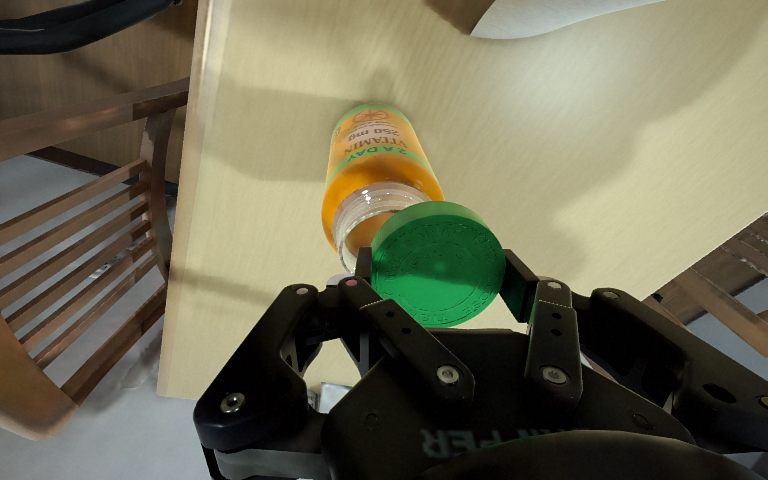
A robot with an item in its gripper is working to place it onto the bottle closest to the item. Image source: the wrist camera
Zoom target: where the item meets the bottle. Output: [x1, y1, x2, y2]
[270, 110, 530, 370]
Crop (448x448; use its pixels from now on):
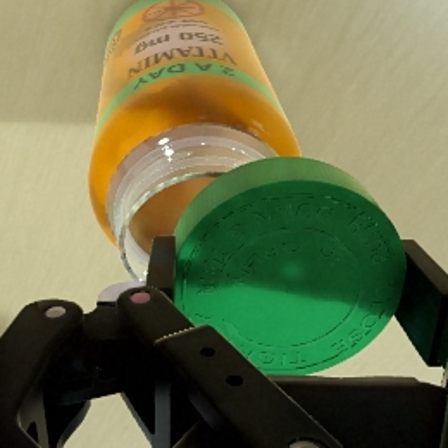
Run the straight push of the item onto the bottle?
No. Swing the item's back end 11° to the far side, pivoting on its leading end. Shift the item 23 mm left and 2 mm to the far side. Then slide it straight on.
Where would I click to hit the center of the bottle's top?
(206, 246)
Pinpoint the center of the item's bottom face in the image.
(277, 258)
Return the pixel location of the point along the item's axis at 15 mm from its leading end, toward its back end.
(286, 284)
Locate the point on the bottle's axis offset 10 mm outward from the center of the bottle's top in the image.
(209, 264)
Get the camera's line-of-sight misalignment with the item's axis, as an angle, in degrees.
33°
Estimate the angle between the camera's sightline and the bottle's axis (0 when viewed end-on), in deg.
40°
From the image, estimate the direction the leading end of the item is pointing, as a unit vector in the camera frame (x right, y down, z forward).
[-0.03, -0.46, 0.89]
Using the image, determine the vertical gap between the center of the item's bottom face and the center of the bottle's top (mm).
17 mm
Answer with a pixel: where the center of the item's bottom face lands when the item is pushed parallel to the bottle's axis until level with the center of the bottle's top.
(267, 227)
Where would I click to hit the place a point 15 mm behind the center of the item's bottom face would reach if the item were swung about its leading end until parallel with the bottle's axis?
(288, 291)
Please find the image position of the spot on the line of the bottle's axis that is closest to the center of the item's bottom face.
(211, 278)
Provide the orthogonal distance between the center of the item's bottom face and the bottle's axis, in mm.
23 mm
